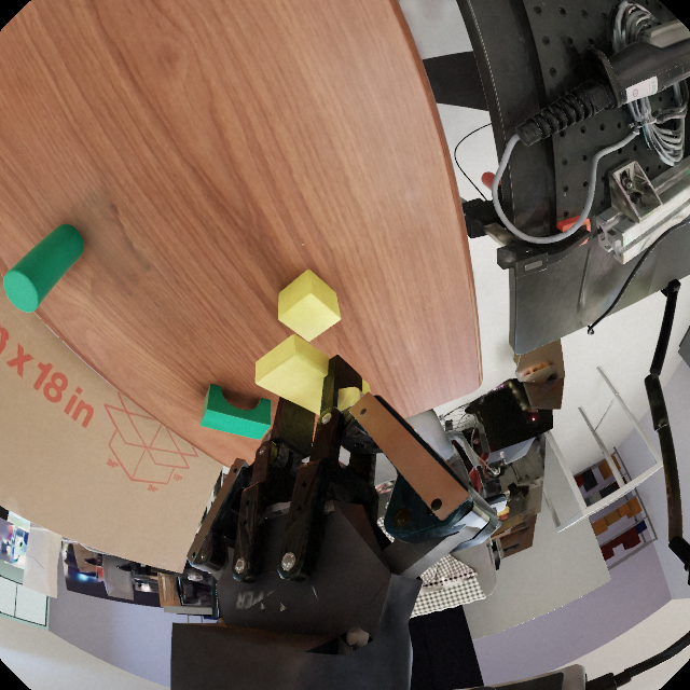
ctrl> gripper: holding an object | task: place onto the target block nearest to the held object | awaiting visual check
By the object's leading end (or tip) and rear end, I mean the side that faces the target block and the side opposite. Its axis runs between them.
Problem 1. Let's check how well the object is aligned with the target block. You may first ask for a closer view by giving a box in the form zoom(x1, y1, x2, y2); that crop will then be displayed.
zoom(220, 250, 390, 420)
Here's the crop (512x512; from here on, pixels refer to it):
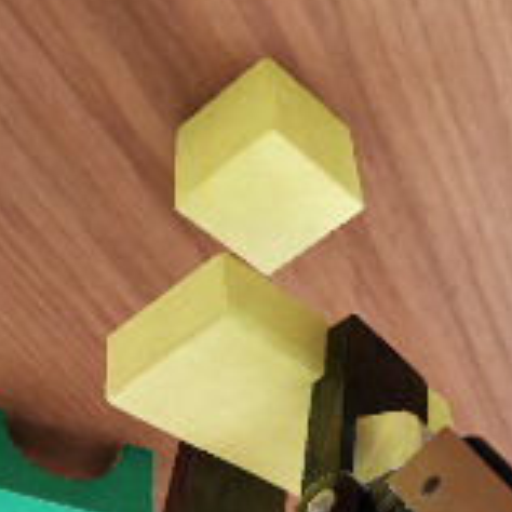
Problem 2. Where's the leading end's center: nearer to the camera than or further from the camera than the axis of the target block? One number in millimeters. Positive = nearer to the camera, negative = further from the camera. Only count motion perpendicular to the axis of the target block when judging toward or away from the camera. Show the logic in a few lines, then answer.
Leading end at (287, 369), target block at (270, 209)
Gap along the axis ≈ 42.5 mm
Pushed straight on, it lands at (271, 218)
Its miss has a component of 9.2 px further from the camera
Scale that way ≈ 3.68 px/mm
Offset = 9.2 / 3.68 = 2.5 mm
Final answer: -2.5
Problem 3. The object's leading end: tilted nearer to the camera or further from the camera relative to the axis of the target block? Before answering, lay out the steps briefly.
Leading end at (287, 369)
10 mm back along its center line: (291, 414)
If it were straight, that would be at (291, 412)
The difference has a component of 2.5 px further from the camera
At about 3.62 px/mm, that's 2.5 / 3.62 = 0.7 mm
Its rear end leans asin(0.7 / 10) = 4° that way, so its leading end points nearer to the camera
Final answer: nearer
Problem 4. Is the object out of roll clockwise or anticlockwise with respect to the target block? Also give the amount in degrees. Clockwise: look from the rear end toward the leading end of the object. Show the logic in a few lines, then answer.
Across its leading end, its midline runs from (230, 404) to (348, 330)
Matched to the target block, that would run from (229, 403) to (349, 331)
So it's rolled about 1° anticlockwise
Final answer: 1 deg anticlockwise
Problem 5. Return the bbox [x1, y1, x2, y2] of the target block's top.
[171, 127, 367, 281]
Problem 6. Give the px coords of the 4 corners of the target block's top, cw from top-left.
(171, 208), (274, 127), (367, 209), (266, 281)
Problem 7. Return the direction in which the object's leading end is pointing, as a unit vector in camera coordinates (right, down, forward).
[-0.14, -0.74, 0.66]
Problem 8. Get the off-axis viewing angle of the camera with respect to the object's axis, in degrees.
53
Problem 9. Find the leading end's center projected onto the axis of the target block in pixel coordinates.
(285, 359)
